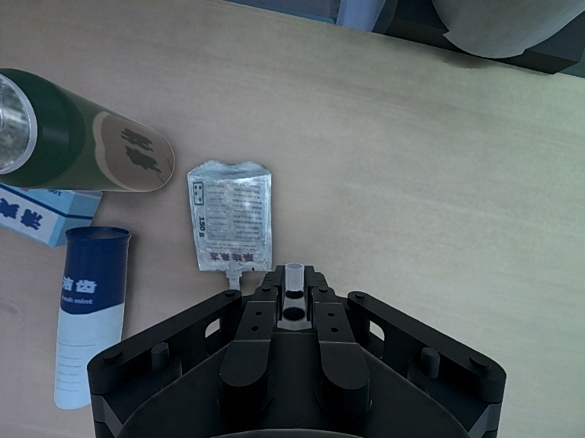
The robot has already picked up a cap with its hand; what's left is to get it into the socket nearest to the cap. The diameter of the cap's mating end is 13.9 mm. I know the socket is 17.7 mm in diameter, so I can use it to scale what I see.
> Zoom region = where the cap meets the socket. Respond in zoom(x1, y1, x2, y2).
zoom(230, 230, 340, 340)
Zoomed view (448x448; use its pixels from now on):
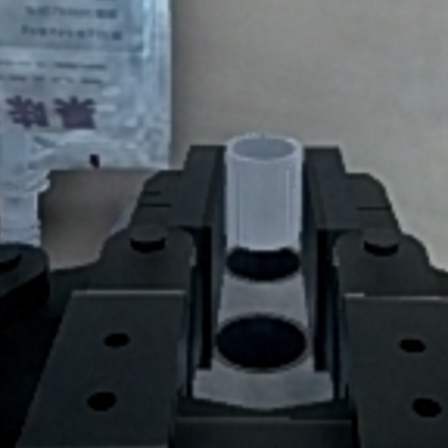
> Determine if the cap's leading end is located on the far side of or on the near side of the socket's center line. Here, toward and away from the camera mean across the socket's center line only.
Near side
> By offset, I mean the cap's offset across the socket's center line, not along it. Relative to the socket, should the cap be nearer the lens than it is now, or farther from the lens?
Farther
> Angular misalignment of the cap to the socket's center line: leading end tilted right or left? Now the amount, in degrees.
0°
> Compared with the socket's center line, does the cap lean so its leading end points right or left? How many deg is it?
0°
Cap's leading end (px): (262, 236)
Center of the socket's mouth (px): (260, 341)
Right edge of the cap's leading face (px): (300, 236)
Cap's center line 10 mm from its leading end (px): (262, 184)
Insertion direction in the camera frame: [-0.01, 0.99, 0.12]
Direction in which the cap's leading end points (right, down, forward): [-0.01, 0.99, 0.12]
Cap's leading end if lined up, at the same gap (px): (262, 227)
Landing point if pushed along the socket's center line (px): (261, 352)
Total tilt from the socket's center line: 0°
